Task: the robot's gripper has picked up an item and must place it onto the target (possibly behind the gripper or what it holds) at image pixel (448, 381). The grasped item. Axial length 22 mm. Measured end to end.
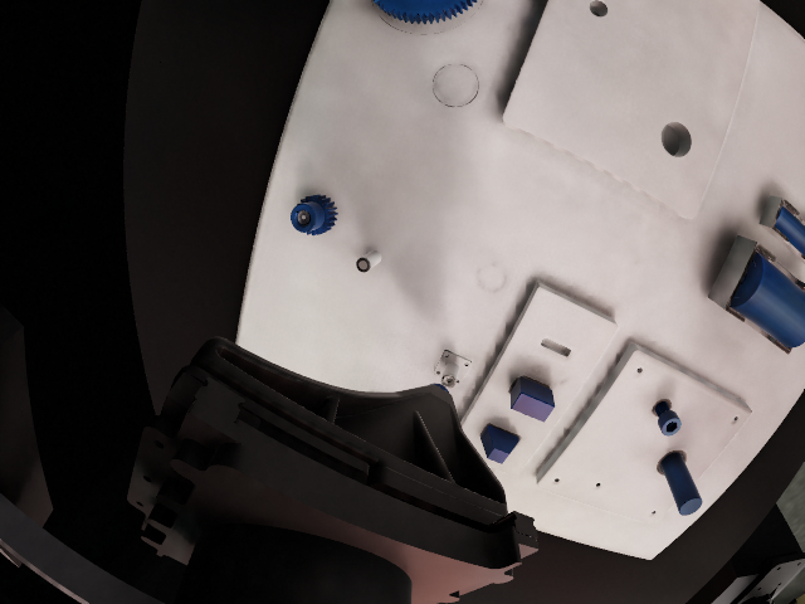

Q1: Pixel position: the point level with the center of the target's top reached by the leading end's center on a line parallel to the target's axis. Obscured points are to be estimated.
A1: [442, 378]
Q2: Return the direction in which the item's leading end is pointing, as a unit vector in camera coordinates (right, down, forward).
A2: [0.40, -0.17, 0.90]
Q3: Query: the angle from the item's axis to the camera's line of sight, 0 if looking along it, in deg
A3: 30.2
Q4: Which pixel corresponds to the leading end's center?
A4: [437, 396]
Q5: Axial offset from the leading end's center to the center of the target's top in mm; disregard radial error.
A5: 17.8 mm
